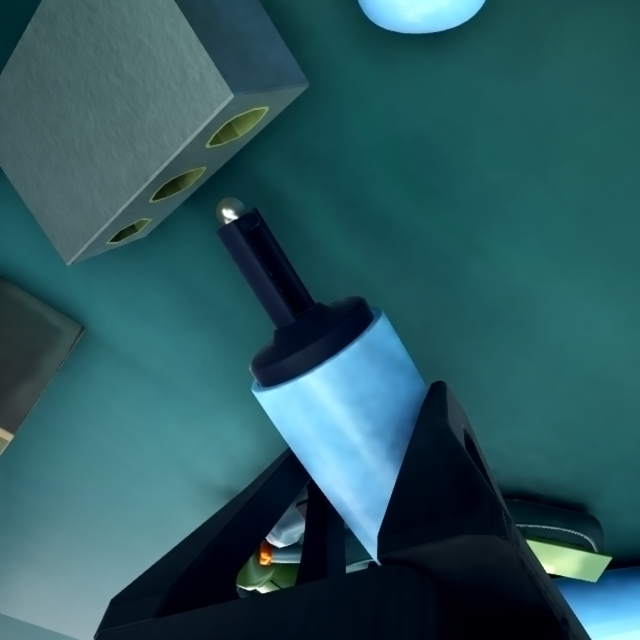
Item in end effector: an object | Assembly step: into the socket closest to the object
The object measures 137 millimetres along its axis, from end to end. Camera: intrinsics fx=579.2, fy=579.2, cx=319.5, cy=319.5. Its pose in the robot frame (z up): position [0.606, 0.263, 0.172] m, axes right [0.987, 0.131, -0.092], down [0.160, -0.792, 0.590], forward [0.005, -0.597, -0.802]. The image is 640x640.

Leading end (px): (223, 199)
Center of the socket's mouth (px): (177, 184)
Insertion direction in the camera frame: [-0.53, -0.84, -0.09]
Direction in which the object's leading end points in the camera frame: [-0.52, -0.84, -0.19]
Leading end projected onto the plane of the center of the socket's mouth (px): (204, 170)
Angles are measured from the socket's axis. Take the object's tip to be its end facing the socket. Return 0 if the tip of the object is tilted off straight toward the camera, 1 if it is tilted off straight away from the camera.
0
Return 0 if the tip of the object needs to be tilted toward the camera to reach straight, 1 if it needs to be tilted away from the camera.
1
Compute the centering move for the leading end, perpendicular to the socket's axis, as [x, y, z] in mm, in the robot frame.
[-5.3, -2.6, 5.0]
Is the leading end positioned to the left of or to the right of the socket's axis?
Right
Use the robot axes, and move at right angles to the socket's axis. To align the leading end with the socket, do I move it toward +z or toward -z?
+z
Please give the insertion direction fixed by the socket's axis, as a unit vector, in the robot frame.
[-0.66, 0.65, -0.38]
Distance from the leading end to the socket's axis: 7.7 mm
